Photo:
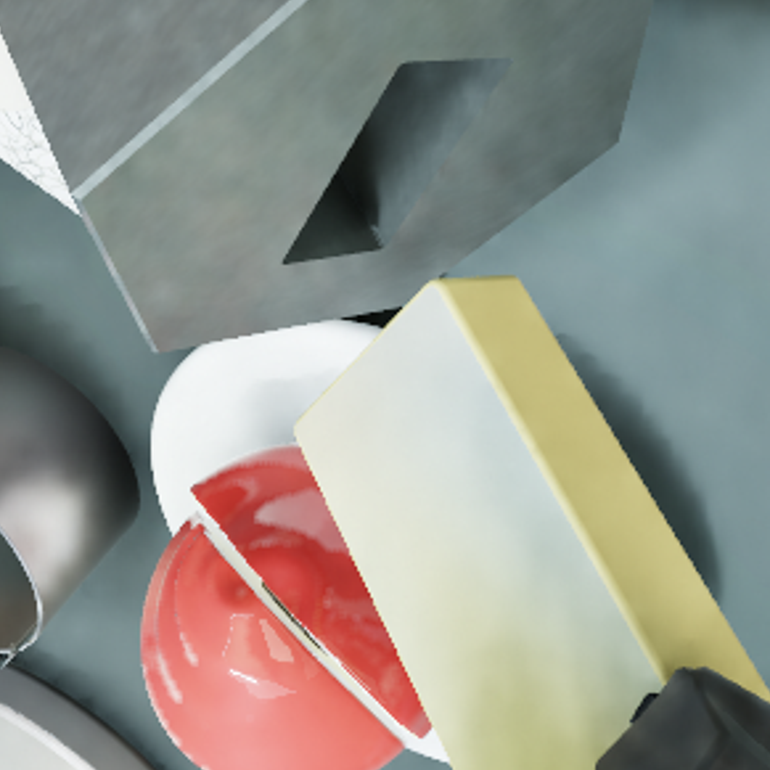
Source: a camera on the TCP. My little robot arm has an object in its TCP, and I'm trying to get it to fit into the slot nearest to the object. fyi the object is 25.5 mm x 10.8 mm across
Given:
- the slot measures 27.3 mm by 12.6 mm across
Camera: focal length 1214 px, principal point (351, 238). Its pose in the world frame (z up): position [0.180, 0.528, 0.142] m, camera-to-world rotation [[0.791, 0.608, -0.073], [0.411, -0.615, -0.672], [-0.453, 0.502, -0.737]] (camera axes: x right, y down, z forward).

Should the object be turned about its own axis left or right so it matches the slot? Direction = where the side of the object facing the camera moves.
Left

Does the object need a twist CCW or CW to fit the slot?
It needs an 8.9° twist CCW.

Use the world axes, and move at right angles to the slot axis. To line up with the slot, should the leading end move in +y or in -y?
+y

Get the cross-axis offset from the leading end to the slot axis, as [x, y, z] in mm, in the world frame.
[-0.9, 13.7, 1.5]

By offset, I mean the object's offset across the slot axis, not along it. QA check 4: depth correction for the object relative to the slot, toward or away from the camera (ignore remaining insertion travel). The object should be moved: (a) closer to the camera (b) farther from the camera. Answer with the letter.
a

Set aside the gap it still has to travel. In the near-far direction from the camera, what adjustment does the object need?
Move it nearer the camera.

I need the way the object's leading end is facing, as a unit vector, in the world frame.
[-0.85, 0.02, -0.53]

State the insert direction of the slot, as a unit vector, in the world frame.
[-0.85, 0.00, -0.53]

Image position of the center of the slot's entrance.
(391, 166)

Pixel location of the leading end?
(397, 349)

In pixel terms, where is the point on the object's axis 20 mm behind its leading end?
(498, 538)

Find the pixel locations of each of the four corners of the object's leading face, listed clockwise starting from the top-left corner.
(434, 272), (515, 267), (367, 413), (287, 426)

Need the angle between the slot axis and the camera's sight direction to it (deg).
61.3

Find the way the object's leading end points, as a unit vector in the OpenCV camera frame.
[-0.43, -0.79, 0.44]

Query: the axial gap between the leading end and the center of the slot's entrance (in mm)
11.4

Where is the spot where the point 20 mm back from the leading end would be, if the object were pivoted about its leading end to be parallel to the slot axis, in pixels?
(500, 536)

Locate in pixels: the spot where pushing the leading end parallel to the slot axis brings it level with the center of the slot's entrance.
(346, 255)

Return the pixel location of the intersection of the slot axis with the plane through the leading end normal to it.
(450, 265)
